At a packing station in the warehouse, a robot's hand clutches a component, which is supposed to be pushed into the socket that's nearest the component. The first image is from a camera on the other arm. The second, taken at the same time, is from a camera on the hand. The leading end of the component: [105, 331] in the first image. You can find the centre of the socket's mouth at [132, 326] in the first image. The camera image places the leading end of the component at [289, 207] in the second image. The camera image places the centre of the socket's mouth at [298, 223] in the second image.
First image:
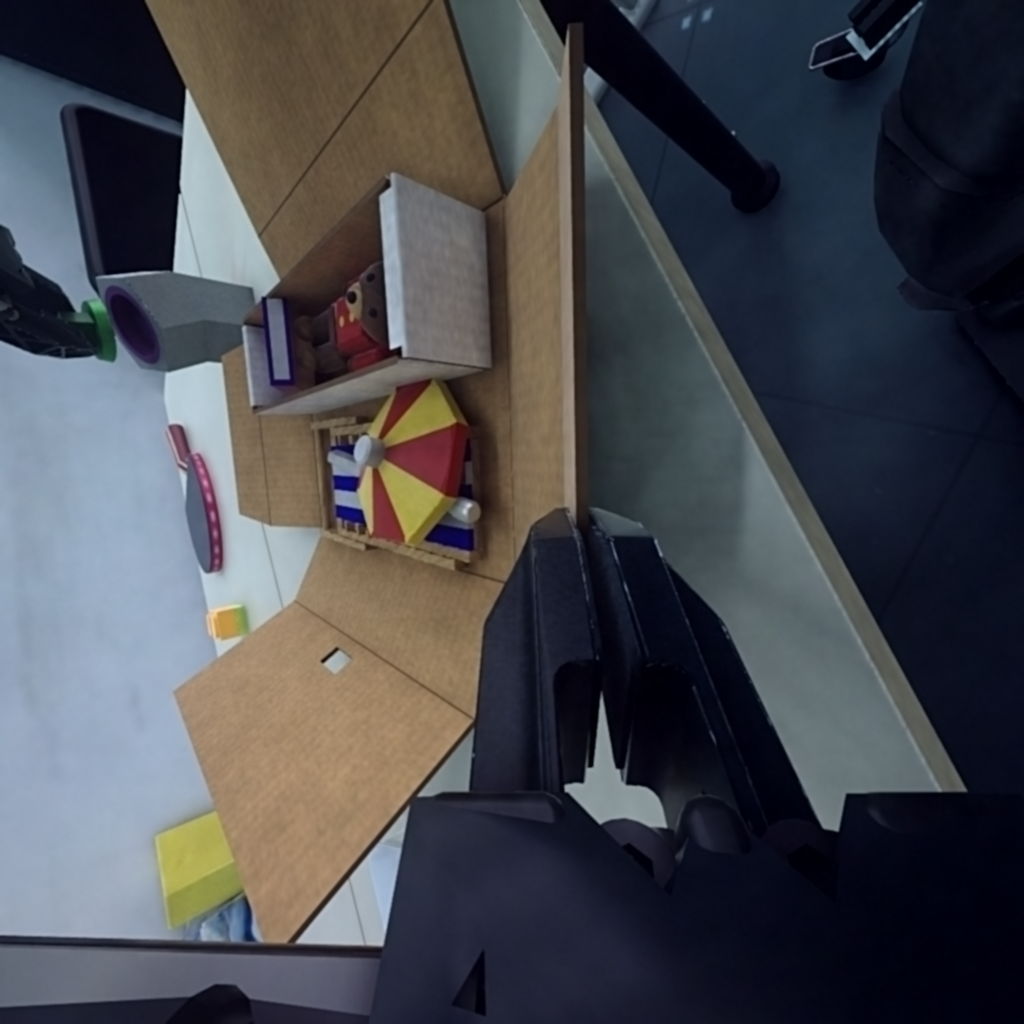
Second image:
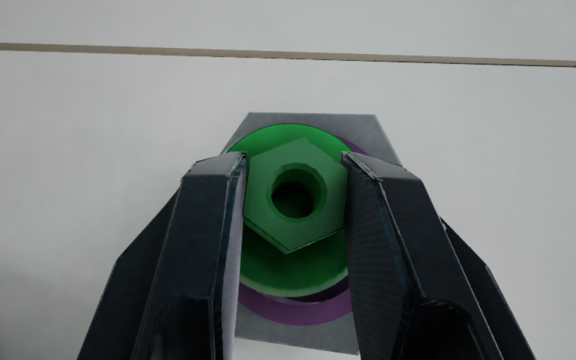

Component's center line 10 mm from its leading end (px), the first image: [86, 330]
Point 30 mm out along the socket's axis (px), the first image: [85, 335]
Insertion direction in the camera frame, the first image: [0.45, -0.50, 0.74]
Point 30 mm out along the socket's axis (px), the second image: [269, 209]
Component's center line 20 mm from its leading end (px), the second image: [295, 194]
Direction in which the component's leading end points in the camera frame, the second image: [-0.06, 0.19, 0.98]
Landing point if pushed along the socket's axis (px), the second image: [303, 216]
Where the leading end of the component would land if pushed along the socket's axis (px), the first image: [130, 326]
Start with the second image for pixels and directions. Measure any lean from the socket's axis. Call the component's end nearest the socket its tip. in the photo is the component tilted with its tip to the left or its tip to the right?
left
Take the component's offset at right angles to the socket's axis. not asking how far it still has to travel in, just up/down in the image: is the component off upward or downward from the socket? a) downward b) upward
b
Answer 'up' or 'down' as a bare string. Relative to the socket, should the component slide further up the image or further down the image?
down
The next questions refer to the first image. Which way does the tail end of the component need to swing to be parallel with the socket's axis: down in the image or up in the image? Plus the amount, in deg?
Down, 14.7°
